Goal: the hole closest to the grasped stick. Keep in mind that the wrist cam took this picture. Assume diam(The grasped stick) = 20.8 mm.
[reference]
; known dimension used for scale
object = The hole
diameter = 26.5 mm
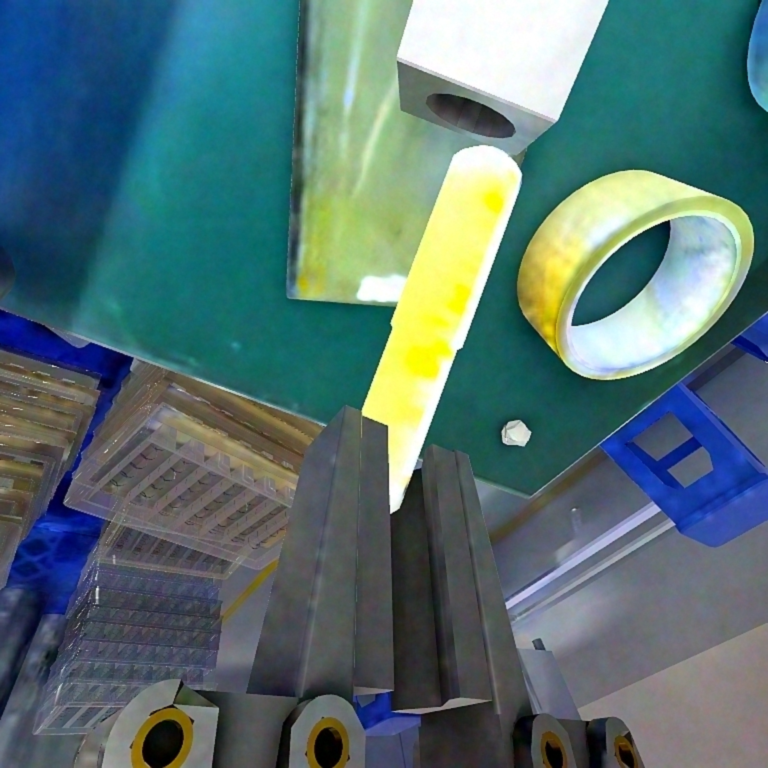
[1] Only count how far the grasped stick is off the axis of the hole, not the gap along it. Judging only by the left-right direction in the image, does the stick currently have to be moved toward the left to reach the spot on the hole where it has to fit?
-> Yes
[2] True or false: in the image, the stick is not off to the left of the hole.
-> True
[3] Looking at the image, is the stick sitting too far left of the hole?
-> No
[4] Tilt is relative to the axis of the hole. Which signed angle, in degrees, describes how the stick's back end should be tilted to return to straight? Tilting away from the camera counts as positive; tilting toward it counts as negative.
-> +22°
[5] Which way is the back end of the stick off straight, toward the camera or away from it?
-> Toward the camera, by 22°.
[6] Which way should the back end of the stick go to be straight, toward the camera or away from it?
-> Away from the camera, by 22°.
